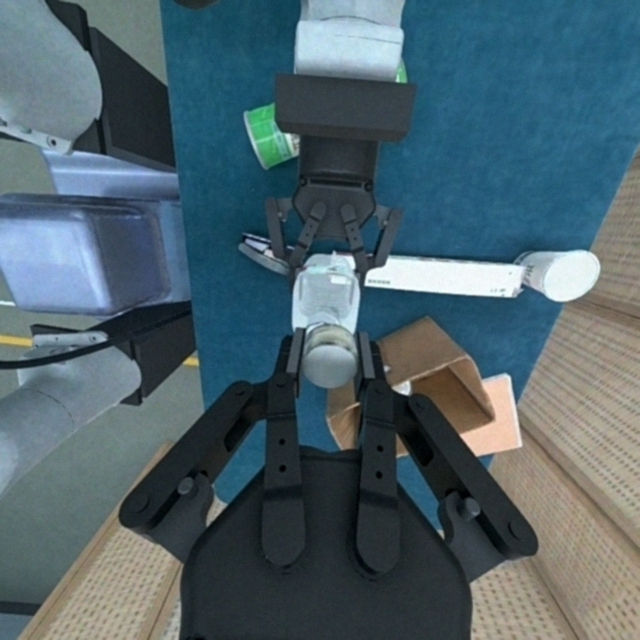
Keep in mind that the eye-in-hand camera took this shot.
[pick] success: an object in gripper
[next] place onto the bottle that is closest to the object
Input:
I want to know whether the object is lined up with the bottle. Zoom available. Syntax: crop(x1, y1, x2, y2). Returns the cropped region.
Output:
crop(280, 290, 390, 400)
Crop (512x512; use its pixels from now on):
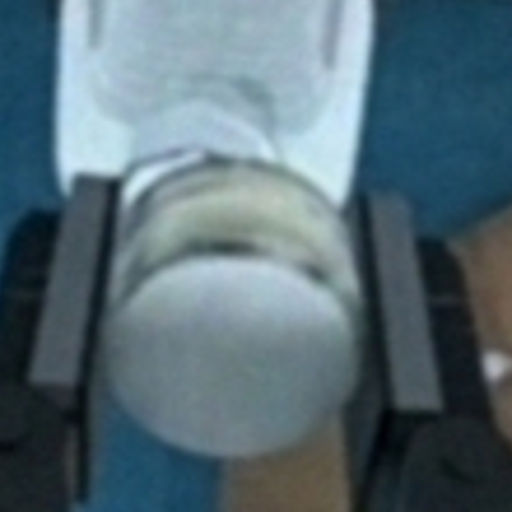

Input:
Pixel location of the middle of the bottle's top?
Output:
(190, 229)

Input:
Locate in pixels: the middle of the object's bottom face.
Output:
(231, 264)

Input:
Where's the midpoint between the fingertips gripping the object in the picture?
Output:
(232, 265)

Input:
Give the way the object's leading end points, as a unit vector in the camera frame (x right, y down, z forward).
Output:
[0.03, -0.42, 0.91]

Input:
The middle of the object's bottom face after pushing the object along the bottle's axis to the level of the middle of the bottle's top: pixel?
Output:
(231, 230)

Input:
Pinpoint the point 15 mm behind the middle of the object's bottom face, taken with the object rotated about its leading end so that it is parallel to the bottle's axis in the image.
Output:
(230, 321)

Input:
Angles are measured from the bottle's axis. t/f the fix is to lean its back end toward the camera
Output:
true

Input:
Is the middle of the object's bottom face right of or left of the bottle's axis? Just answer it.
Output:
Right
